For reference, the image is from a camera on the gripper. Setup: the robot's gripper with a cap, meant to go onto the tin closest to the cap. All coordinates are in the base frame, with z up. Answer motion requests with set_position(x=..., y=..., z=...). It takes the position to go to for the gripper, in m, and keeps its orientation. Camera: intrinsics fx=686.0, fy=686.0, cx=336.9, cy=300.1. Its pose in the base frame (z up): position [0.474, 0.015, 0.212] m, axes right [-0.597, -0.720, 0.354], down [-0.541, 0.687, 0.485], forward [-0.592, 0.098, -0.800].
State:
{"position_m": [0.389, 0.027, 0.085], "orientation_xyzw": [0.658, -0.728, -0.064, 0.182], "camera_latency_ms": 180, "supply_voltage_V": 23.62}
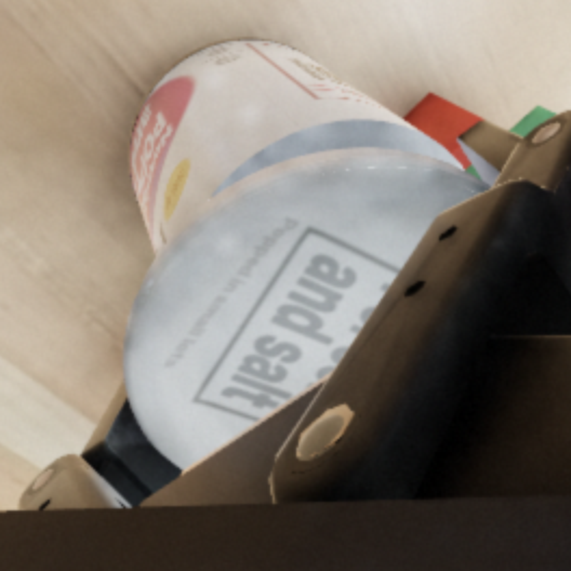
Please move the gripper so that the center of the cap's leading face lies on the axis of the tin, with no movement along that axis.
set_position(x=0.381, y=0.022, z=0.085)
